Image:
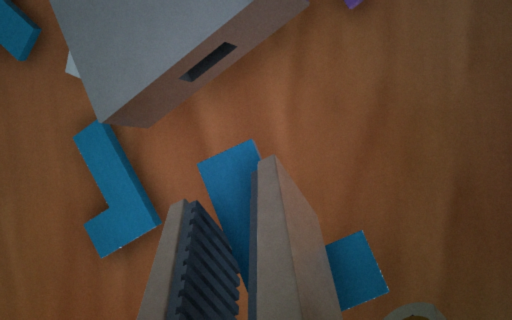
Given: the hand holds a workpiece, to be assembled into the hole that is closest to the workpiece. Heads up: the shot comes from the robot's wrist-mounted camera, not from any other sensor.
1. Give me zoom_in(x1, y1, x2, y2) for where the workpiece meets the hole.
zoom_in(70, 10, 300, 240)
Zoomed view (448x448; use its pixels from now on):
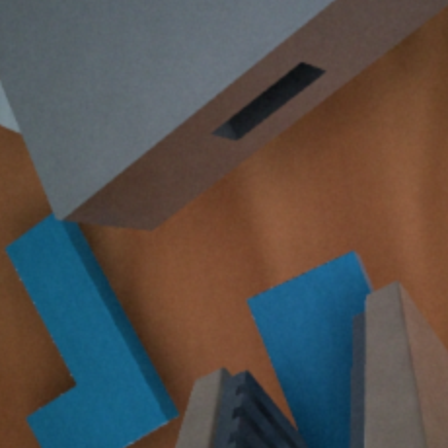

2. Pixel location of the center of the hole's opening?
x=268, y=102

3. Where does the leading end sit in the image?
x=303, y=277

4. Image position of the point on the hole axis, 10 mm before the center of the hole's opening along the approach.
x=299, y=167

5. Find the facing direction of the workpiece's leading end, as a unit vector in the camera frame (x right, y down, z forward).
[-0.38, -0.90, 0.21]

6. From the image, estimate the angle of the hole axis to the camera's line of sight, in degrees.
64°

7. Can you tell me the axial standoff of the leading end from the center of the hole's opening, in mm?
23 mm

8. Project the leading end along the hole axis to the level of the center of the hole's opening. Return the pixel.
x=231, y=124

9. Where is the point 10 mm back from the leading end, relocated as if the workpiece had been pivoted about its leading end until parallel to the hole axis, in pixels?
x=336, y=347

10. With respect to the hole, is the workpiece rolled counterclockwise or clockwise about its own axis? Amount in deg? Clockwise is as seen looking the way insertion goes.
Clockwise, 19°

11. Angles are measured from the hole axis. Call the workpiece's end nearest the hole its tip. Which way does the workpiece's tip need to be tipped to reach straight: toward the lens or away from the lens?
Away from the lens, by 4°.

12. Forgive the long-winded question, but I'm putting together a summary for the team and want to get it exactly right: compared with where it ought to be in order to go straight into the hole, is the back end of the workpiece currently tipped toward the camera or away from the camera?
Away
